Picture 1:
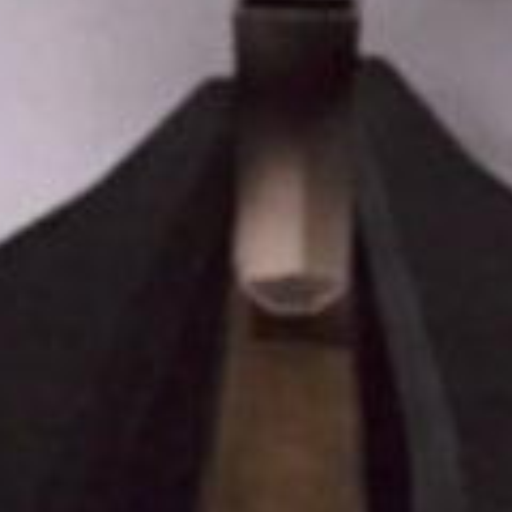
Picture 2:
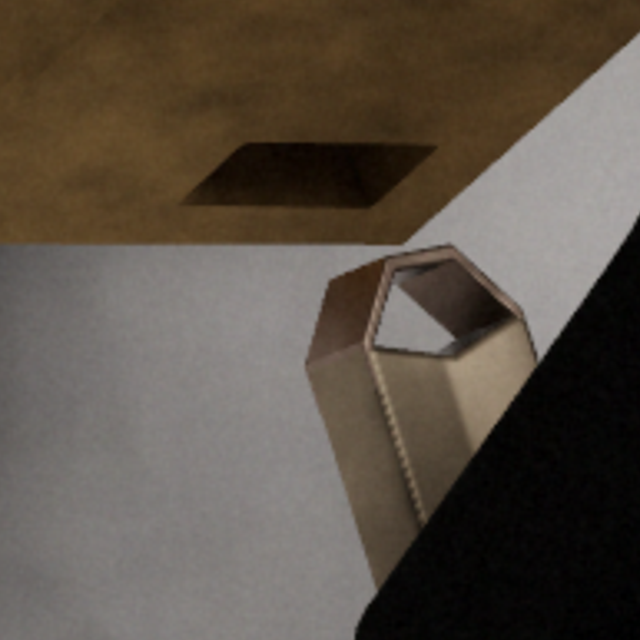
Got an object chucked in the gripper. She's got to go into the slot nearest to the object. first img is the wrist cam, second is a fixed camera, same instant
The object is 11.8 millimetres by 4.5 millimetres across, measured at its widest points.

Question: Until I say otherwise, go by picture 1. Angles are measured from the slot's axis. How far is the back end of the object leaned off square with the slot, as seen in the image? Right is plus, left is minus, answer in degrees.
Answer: -11.5°

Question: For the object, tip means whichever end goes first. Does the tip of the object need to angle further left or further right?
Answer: Further left

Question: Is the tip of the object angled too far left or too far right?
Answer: Too far right

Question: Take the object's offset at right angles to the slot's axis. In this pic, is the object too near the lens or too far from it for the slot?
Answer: Too near

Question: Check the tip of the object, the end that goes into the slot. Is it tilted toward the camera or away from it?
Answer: Toward the camera

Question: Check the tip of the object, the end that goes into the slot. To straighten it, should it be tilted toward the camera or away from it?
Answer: Away from it

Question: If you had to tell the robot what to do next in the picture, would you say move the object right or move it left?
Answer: I'd say move it right.
